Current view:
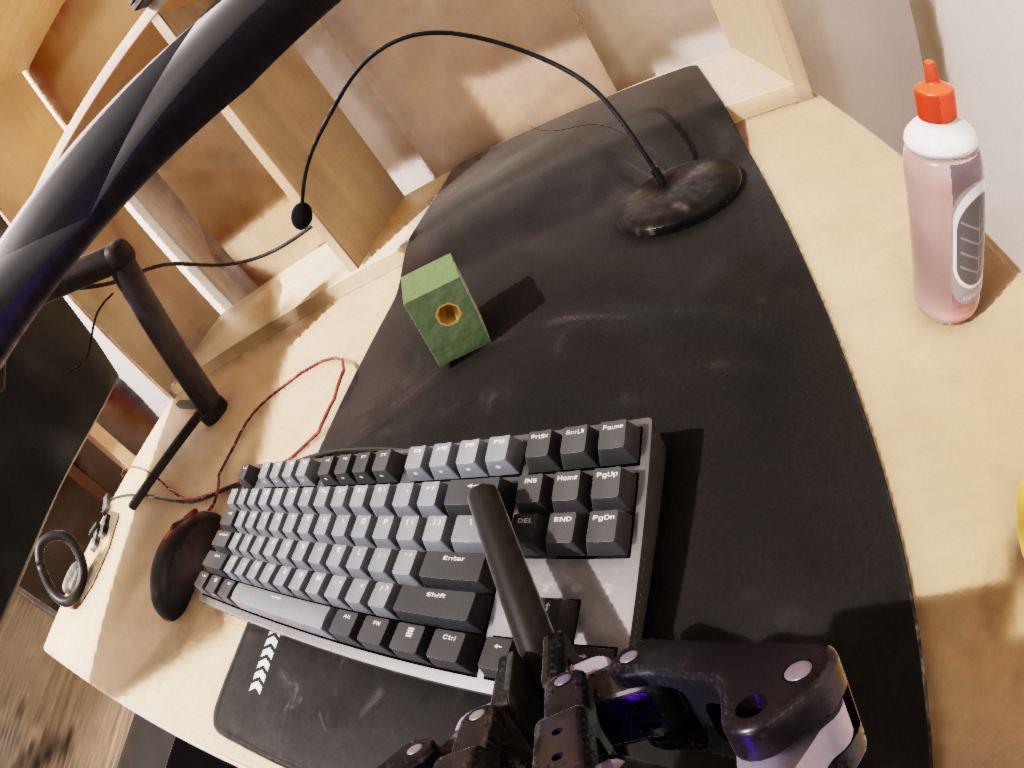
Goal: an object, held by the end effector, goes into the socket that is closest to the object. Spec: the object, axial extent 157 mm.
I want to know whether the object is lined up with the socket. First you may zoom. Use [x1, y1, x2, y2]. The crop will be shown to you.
[280, 210, 700, 630]
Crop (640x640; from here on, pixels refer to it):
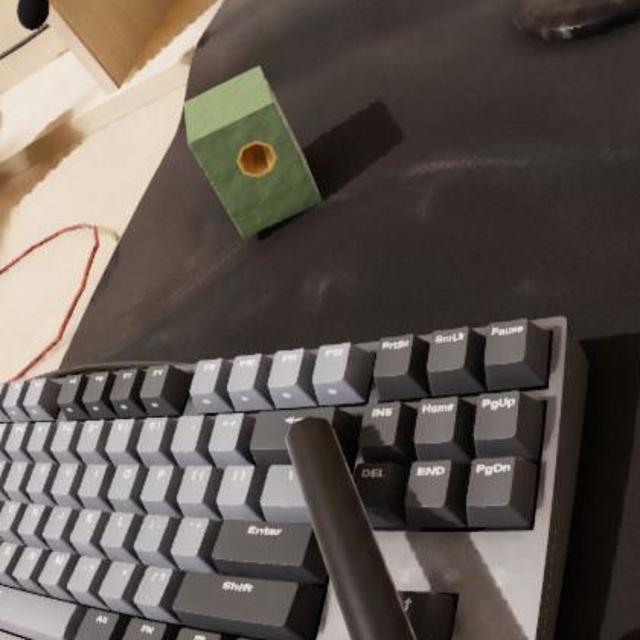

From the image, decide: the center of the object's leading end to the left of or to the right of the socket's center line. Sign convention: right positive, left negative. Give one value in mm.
-7.5

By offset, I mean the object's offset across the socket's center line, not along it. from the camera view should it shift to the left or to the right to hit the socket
to the right

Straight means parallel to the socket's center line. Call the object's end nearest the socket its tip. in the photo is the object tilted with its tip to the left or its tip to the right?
left

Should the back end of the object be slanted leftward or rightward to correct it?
It should be slanted leftward.

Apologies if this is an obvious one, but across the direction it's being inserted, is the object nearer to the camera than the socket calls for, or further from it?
nearer

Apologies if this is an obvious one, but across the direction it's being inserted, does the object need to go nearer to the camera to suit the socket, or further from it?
further

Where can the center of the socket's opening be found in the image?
[256, 159]

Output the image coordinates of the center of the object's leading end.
[308, 431]

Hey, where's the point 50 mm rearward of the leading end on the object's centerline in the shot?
[356, 565]

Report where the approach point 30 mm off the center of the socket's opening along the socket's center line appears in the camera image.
[264, 187]

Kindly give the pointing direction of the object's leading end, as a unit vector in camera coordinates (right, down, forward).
[-0.28, -0.54, 0.79]

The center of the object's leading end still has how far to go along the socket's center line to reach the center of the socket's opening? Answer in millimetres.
185.6 mm

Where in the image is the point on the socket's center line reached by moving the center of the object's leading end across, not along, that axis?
[335, 433]
